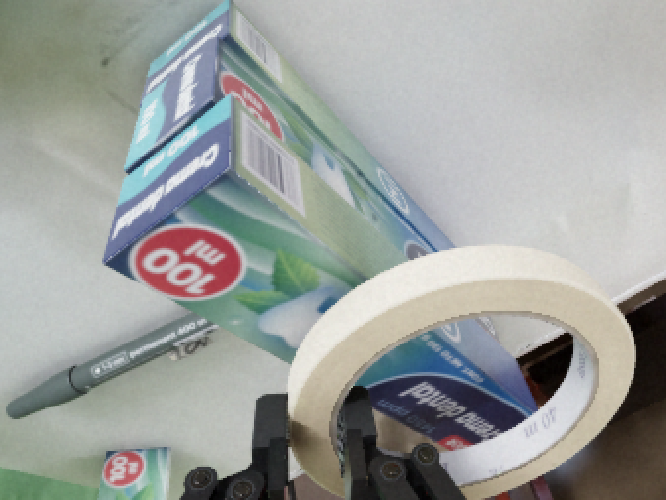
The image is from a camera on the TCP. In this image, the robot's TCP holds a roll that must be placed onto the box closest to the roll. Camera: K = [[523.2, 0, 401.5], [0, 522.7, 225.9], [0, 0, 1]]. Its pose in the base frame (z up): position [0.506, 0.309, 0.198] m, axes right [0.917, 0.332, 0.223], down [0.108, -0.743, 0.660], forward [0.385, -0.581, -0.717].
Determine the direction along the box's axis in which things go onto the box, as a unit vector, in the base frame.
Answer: [0.00, 0.00, -1.00]
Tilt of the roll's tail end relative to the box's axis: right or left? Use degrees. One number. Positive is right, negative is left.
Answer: -1
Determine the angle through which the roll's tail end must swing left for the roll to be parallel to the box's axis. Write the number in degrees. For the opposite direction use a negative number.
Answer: -1
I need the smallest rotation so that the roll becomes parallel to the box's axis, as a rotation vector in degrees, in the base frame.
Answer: [7, 5, 0]
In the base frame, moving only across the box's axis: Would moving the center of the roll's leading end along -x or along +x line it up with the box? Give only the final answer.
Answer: -x
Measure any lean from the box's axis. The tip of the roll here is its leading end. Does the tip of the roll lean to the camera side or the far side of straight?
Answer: It leans to the far side, by 8°.
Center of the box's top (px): (393, 368)
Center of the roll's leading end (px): (456, 378)
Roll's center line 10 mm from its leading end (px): (465, 404)
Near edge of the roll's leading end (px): (427, 253)
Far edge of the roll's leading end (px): (477, 464)
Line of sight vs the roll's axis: 53°
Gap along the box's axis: 10.4 mm
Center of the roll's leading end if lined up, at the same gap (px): (400, 396)
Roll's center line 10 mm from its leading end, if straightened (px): (466, 407)
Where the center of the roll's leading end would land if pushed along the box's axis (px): (447, 351)
